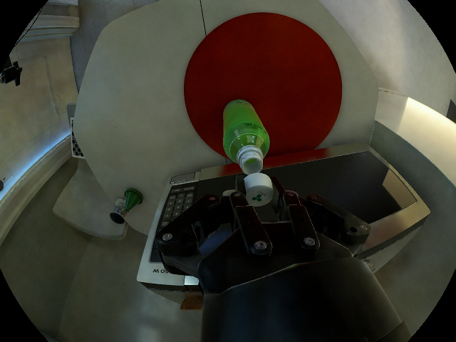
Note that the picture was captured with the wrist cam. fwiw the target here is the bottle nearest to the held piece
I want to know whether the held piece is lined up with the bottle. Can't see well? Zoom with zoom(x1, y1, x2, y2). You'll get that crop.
zoom(210, 130, 310, 230)
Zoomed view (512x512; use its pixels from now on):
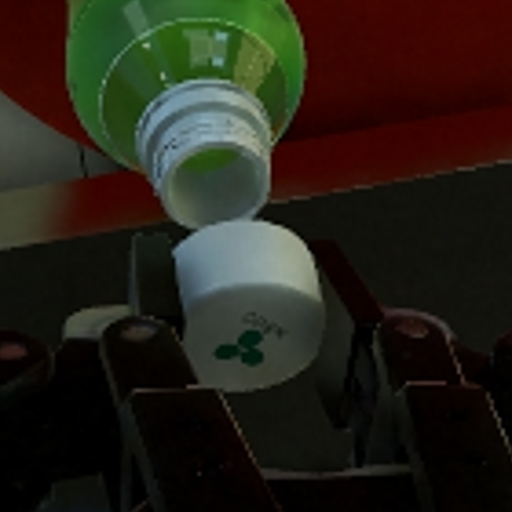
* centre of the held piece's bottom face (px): (237, 276)
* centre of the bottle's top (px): (215, 188)
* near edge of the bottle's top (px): (204, 142)
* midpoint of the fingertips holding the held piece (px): (231, 283)
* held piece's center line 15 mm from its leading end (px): (246, 332)
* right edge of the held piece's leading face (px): (313, 260)
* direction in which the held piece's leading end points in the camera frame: [0.01, -0.62, 0.78]
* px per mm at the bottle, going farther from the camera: 3.7
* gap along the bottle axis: 30 mm
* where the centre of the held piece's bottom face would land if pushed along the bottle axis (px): (216, 188)
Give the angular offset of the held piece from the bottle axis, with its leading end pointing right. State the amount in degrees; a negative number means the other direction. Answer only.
+2
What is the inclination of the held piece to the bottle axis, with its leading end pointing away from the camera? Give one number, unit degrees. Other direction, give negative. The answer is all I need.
-2
